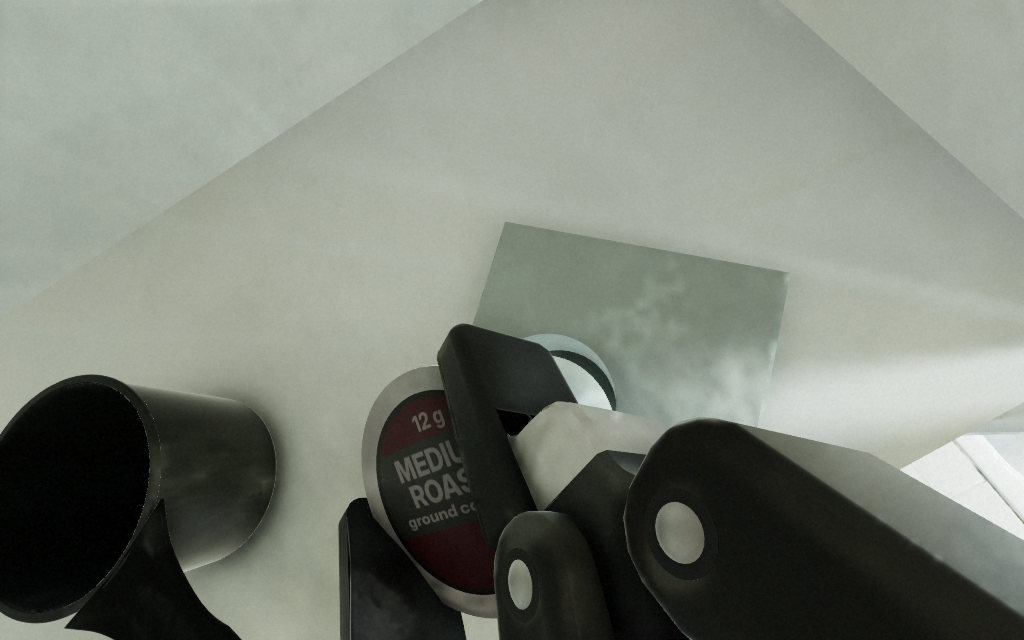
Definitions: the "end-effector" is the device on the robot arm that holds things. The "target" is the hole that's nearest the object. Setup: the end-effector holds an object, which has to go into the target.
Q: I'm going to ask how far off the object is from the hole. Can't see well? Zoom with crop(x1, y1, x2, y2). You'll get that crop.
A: crop(340, 250, 710, 620)
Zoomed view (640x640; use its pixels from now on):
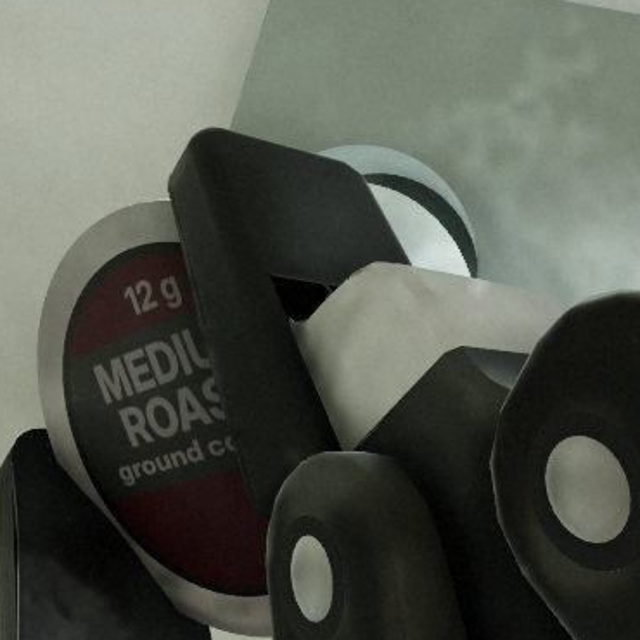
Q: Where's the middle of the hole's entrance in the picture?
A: [353, 262]
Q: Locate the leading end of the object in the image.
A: [368, 292]
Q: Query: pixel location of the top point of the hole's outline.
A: [351, 143]
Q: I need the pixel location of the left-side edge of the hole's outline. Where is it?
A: [237, 264]
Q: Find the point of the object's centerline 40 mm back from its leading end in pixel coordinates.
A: [216, 399]
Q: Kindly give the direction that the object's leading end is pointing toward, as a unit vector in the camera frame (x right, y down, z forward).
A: [0.51, -0.13, 0.85]
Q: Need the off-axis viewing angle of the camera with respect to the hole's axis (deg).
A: 9.9°
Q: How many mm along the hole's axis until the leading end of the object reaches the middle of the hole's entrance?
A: Unclear from nearly end-on: probably 0 to 12 mm. A side view would settle it.
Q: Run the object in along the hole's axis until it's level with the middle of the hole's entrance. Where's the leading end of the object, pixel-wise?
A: [375, 294]
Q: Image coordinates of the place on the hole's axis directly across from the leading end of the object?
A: [345, 257]
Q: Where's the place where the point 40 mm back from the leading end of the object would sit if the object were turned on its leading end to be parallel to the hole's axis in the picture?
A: [318, 276]
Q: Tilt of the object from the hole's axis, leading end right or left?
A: Right
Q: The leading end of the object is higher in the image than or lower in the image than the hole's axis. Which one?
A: Lower
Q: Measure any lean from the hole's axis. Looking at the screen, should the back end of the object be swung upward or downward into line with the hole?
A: upward
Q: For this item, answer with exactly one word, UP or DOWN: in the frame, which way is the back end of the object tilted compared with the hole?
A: DOWN
